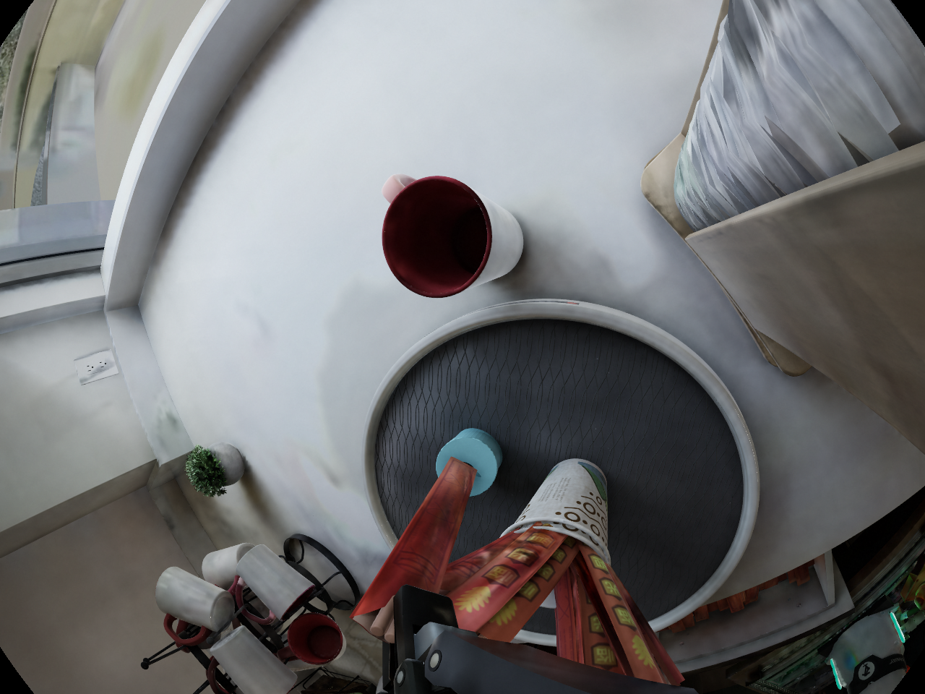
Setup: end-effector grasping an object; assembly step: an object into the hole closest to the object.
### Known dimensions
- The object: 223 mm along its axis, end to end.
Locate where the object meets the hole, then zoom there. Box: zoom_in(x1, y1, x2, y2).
zoom_in(420, 420, 520, 520)
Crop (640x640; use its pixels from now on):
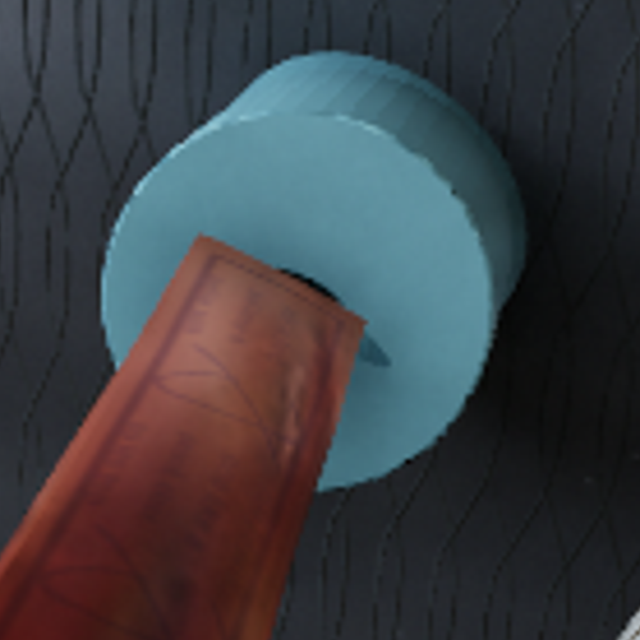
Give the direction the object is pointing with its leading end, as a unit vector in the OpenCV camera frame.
[0.12, 0.03, 0.99]
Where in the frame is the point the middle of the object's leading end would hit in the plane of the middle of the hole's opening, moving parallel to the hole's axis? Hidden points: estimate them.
(285, 273)
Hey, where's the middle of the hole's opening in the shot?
(295, 305)
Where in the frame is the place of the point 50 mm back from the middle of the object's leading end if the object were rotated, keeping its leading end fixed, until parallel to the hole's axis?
(222, 358)
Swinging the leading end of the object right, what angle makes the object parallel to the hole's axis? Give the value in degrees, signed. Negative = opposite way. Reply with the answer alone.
1.4
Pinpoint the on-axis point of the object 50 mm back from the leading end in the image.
(233, 391)
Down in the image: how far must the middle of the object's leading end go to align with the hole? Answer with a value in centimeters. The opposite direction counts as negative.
0.45
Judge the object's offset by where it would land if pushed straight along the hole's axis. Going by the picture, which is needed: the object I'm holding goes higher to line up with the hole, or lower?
lower
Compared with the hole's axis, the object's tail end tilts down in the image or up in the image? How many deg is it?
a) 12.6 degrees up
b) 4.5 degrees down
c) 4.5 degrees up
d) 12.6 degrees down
b
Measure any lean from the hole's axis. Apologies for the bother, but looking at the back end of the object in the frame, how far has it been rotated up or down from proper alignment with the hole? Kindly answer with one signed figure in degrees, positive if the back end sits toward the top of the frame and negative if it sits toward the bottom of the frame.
-4.5°
